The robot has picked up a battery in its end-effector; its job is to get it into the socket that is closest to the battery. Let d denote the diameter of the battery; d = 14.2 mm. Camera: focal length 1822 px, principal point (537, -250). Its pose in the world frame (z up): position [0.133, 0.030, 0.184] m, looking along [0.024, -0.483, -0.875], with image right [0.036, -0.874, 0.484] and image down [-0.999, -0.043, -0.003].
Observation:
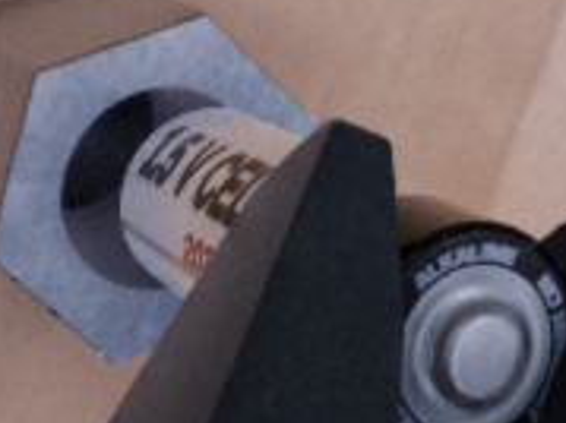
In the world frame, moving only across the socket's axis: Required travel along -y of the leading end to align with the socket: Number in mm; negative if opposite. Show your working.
Move right ≈ -0.9 mm, along [0.04, -1.00, 0.00]
Move toward the bottom of the picture ≈ 1.0 mm, along [-1.00, -0.04, 0.00]
y: -0.9 × -1.0 + 1.0 × -0.04 = 0.9 mm
=> -0.9

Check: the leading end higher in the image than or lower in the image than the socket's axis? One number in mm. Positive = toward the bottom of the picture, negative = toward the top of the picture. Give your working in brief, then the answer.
Leading end at (205, 196), socket at (161, 187)
Gap along the axis ≈ 8.6 mm
Pushed straight in, it lands at (171, 174)
Its miss has a component of 12.2 px toward the top of the picture
Scale that way ≈ 11.92 px/mm
Offset = 12.2 / 11.92 = 1.0 mm
=> -1.0

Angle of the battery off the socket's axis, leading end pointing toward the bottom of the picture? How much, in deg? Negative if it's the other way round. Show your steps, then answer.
Leading end at (205, 196)
50 mm back along its center line: (484, 356)
If it were straight, that would be at (496, 384)
The difference has a component of 30.4 px toward the top of the picture
At about 17.94 px/mm, that's 30.4 / 17.94 = 1.7 mm
Its back end leans asin(1.7 / 50) = 2° that way, so its leading end points toward the bottom of the picture
=> +2

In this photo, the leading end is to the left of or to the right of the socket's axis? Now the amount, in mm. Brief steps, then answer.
Leading end at (205, 196), socket at (161, 187)
Gap along the axis ≈ 8.6 mm
Pushed straight in, it lands at (171, 174)
Its miss has a component of 10.1 px right
Scale that way ≈ 11.69 px/mm
Offset = 10.1 / 11.69 = 0.9 mm
=> 0.9 mm right

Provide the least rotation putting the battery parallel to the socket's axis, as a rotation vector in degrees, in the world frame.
[1, -2, 0]

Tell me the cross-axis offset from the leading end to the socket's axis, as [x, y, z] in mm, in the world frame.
[-1.1, 0.8, 0.0]

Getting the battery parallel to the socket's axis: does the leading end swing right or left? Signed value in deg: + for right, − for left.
-1

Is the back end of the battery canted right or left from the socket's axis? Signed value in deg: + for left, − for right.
+1

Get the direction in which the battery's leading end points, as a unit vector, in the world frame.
[-0.03, -0.02, -1.00]

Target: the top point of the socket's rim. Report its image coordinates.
(161, 87)

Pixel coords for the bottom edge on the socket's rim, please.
(161, 288)

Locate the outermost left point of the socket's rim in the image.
(60, 199)

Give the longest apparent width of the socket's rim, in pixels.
212

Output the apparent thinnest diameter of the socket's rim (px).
187

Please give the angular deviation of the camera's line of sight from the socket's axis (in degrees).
22

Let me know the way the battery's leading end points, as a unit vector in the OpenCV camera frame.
[-0.47, 0.04, 0.88]

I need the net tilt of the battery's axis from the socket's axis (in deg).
2
